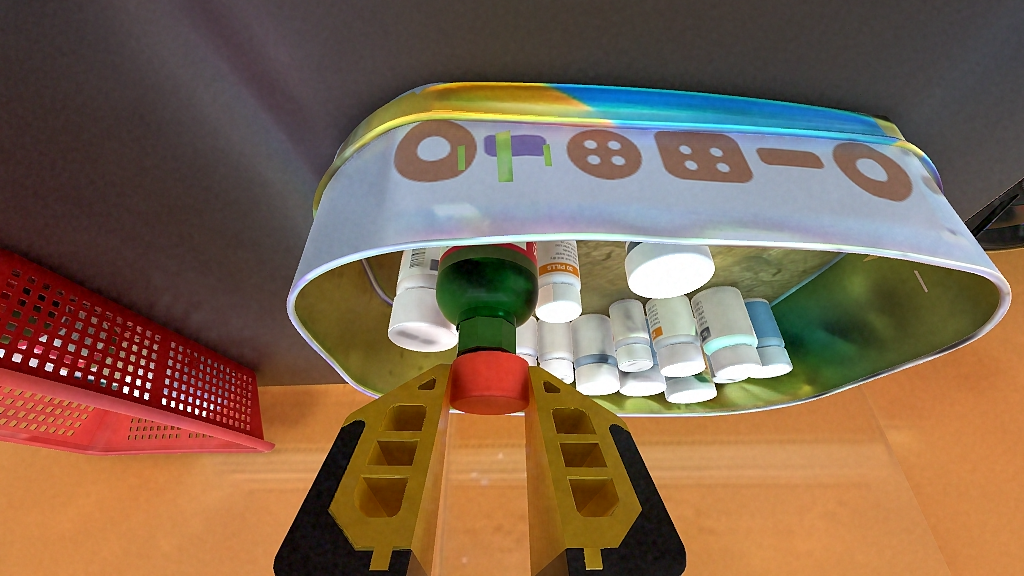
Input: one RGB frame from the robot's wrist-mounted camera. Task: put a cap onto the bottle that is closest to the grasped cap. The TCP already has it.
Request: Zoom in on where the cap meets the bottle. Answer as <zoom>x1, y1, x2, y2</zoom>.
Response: <zoom>450, 320, 560, 430</zoom>
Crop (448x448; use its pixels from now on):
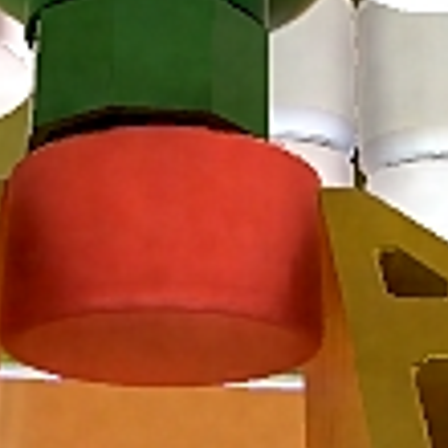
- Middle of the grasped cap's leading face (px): (166, 182)
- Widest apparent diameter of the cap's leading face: 312 px
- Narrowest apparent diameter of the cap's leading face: 110 px
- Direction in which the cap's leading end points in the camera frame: [0.00, -0.85, 0.52]
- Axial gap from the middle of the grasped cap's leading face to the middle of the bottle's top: 2.6 mm
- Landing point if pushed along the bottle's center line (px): (167, 154)
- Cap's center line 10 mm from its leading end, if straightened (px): (162, 296)
